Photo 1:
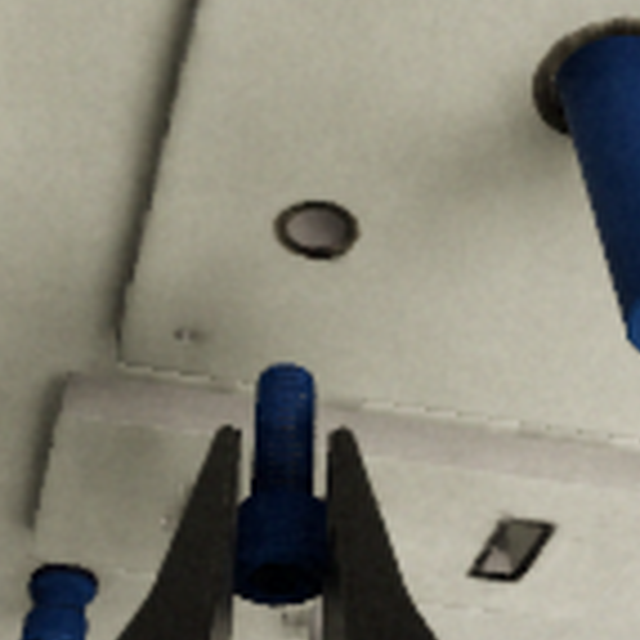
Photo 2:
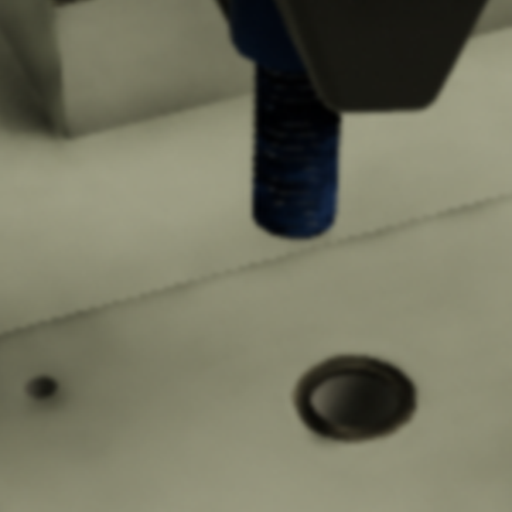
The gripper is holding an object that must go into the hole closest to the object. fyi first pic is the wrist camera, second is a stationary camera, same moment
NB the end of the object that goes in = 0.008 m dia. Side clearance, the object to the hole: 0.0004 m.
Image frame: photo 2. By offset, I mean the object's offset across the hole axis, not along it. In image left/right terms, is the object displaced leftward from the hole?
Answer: Yes
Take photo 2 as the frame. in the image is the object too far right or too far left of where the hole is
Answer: too far left
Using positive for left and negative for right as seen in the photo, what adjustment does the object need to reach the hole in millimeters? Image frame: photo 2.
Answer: -6.0 mm
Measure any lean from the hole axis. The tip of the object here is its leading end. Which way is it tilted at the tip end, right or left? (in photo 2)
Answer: left
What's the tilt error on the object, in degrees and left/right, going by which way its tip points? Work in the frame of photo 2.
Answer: 2° left
